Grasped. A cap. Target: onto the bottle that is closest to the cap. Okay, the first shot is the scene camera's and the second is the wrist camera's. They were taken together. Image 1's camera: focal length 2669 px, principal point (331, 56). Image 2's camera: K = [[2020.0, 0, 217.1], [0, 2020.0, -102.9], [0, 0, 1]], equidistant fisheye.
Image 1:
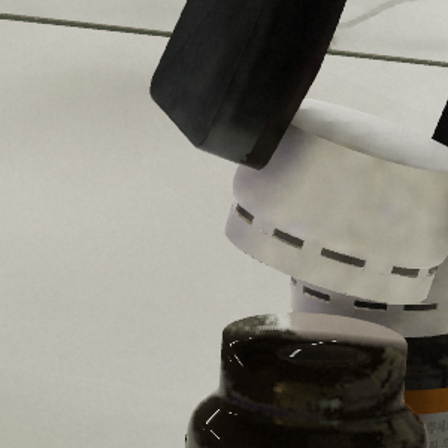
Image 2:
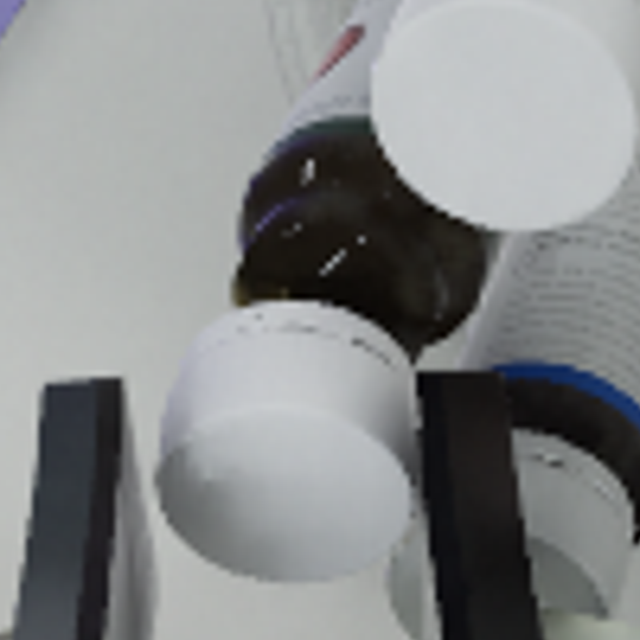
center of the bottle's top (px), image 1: (314, 338)
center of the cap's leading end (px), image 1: (325, 263)
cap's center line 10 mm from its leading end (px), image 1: (357, 166)
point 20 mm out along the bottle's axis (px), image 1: (328, 139)
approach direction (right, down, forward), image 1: [-0.07, 0.98, 0.18]
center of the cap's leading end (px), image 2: (297, 389)
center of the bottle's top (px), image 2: (328, 312)
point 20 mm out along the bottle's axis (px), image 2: (253, 457)
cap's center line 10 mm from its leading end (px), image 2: (288, 471)
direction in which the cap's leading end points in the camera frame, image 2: [0.11, -0.49, 0.86]
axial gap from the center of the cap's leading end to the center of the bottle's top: 8.3 mm
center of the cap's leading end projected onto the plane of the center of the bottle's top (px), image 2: (326, 332)
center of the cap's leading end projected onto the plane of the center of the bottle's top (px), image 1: (319, 345)

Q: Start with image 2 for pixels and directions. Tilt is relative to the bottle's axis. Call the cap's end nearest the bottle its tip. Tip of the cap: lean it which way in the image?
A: Right

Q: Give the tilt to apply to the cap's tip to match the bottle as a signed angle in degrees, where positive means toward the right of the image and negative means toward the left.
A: +14°
